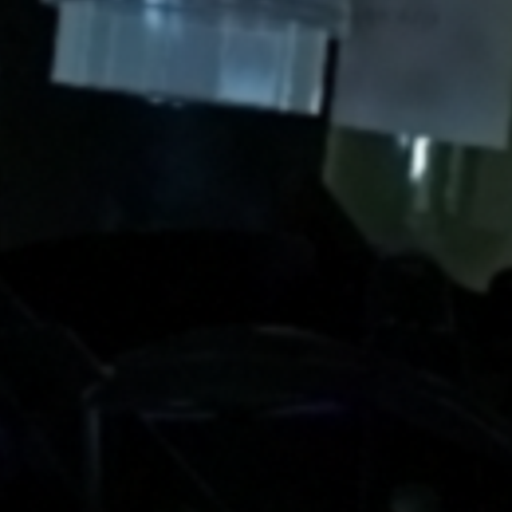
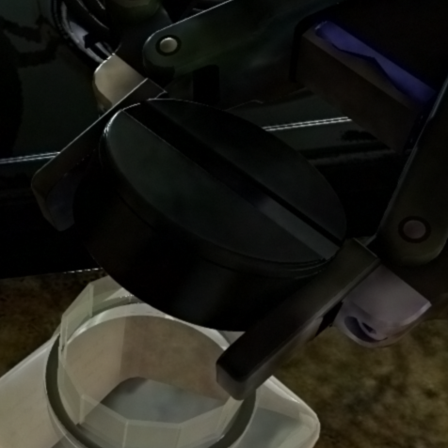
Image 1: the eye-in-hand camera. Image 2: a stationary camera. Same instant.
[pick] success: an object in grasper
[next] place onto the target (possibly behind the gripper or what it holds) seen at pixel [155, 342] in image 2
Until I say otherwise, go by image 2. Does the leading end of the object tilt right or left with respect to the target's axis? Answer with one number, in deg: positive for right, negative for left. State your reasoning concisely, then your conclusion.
Leading end at x=186, y=240
10 mm back along its center line: x=206, y=207
If it were straight, that would be at x=191, y=211
The difference has a component of 14.3 px right
At about 4.74 px/mm, that's 14.3 / 4.74 = 3.0 mm
Its back end leans asin(3.0 / 10) = 17° that way, so its leading end points left
So: -17
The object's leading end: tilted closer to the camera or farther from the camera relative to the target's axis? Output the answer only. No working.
Closer
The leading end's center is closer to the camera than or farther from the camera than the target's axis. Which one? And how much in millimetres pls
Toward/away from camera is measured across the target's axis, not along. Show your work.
Image 2: leading end at x=186, y=240, target at x=155, y=342
Image 1: leading end at x=155, y=257, target at x=186, y=96
Let g be the gap along the axis, d the offset away from image 2's camera, and s the offset to the right in image 2
s ≈ 2.8 mm
In image 2 it looks 23.9 mm out along the axis: 0.55 g + 0.84 d - 0.01 s = 23.9
In image 1 it looks 28.2 mm out along the axis: 1.0 g + 0.02 d + 0.01 s = 28.2
Solving: g = 28.0 mm, d = 10.2 mm
So: Farther, 10.2 mm
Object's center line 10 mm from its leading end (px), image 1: x=156, y=315
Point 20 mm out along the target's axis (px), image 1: x=172, y=205
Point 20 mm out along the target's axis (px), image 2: x=163, y=294
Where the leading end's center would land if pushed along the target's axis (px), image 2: x=172, y=311
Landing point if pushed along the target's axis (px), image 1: x=176, y=96
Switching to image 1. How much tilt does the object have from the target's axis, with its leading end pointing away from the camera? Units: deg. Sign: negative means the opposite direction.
20
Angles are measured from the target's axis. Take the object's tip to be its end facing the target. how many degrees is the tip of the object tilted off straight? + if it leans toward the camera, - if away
-20°
